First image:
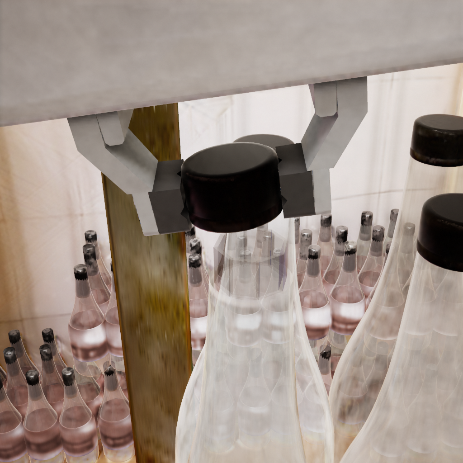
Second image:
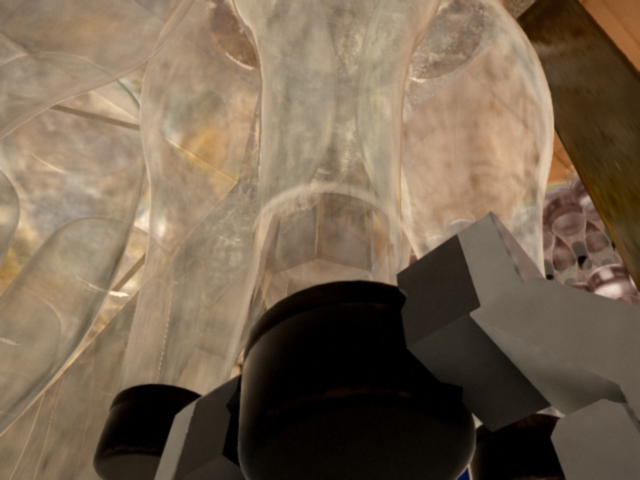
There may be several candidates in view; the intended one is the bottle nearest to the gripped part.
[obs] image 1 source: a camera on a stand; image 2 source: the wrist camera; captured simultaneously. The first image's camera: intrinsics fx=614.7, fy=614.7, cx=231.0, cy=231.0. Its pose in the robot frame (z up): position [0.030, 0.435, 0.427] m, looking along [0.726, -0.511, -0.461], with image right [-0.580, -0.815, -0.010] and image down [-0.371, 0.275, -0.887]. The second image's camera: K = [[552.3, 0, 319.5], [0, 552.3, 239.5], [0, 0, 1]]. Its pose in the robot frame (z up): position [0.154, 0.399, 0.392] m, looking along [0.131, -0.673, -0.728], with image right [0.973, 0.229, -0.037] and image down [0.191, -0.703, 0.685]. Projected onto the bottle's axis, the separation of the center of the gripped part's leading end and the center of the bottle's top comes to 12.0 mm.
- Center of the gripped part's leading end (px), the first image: (236, 210)
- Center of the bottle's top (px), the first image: (251, 243)
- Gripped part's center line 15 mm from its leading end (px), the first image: (229, 166)
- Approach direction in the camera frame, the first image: [0.01, 0.89, 0.46]
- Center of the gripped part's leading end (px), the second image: (345, 353)
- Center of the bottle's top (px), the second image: (324, 304)
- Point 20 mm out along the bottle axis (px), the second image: (319, 413)
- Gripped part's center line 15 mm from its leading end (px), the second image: (356, 446)
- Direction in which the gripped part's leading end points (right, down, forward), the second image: [-0.06, -0.62, 0.78]
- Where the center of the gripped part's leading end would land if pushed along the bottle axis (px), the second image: (346, 292)
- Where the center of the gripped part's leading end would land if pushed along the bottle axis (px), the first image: (236, 244)

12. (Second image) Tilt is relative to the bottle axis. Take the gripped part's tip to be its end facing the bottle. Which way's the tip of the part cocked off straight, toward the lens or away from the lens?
Away

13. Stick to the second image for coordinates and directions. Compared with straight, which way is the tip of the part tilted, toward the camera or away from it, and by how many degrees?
Away from the camera, 5°

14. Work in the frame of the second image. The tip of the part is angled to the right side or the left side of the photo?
It is angled to the left side.

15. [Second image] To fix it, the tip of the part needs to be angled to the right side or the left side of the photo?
It needs to be angled to the right side.

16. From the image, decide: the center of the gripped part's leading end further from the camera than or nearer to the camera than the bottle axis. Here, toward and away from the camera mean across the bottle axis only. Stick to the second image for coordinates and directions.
Nearer

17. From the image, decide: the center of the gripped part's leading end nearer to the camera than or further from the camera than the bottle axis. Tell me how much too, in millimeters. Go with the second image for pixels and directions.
Nearer, 3.2 mm

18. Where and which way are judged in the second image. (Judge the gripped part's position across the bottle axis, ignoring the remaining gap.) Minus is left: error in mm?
3.5 mm

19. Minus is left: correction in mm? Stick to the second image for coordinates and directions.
-3.5 mm

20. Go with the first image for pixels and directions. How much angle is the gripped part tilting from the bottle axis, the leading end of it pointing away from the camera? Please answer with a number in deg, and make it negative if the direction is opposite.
0
